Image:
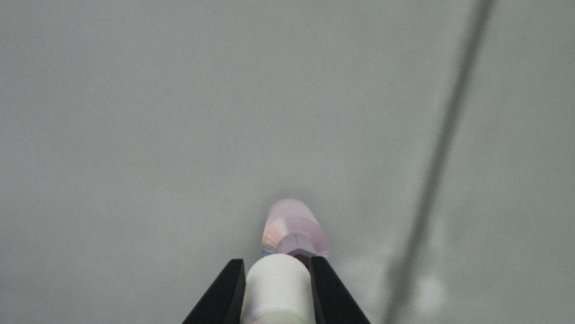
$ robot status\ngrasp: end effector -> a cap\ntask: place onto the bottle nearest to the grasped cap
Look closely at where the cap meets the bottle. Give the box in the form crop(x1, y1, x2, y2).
crop(200, 154, 370, 324)
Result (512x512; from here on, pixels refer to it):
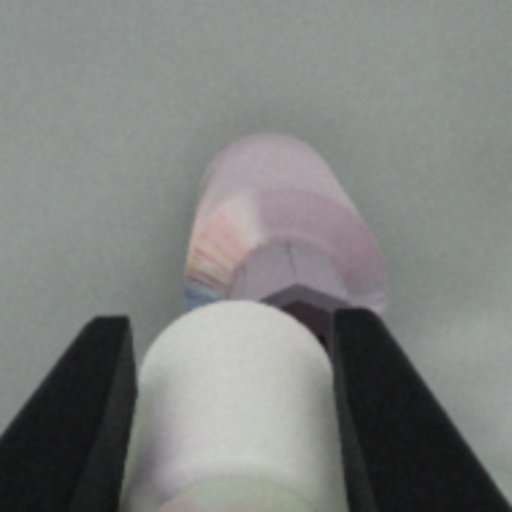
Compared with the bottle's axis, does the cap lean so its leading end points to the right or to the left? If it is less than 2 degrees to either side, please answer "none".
none
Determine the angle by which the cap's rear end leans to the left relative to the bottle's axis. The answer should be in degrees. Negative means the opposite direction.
+1
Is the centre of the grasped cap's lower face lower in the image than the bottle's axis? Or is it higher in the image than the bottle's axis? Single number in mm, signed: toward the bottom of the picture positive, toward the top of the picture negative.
+1.6
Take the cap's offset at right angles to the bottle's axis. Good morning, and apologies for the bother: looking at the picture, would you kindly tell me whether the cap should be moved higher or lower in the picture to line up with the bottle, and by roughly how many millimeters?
Higher, by 1.6 mm
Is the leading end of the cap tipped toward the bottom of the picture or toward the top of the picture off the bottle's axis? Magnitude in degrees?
Up, 12 degrees
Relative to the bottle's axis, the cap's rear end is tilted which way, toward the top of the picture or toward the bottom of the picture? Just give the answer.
Down
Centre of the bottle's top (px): [299, 355]
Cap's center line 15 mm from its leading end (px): [235, 480]
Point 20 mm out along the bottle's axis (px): [313, 422]
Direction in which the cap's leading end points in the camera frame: [-0.01, -0.22, 0.98]
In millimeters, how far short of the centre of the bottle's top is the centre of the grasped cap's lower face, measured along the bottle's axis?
Hard to tell from nearly end-on: roughly 0 to 10 mm. A side view would help.
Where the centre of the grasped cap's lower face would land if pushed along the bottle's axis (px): [236, 373]
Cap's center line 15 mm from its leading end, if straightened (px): [237, 439]
